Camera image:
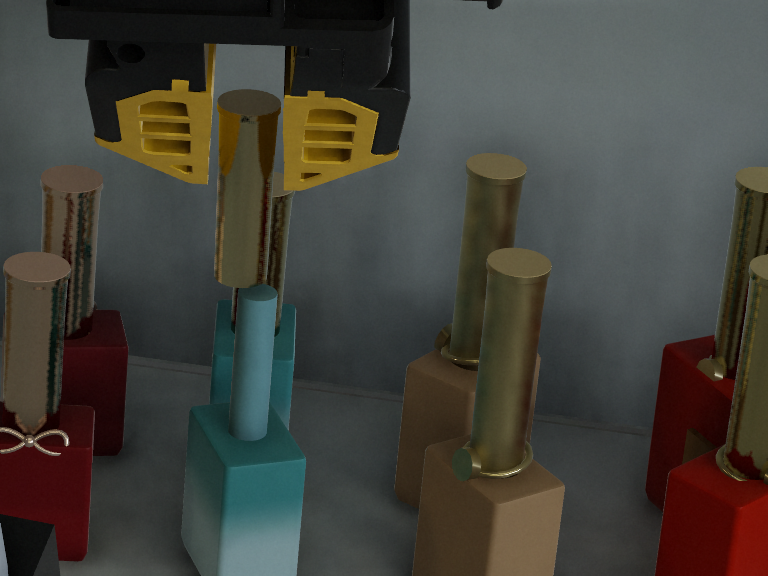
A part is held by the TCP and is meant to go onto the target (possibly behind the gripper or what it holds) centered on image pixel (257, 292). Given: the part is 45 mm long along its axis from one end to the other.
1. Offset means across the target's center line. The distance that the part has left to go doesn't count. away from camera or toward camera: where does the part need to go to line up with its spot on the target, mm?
toward camera, 4 mm

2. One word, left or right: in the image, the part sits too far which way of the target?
left

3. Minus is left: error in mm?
-4 mm

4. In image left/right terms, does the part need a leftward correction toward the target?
No
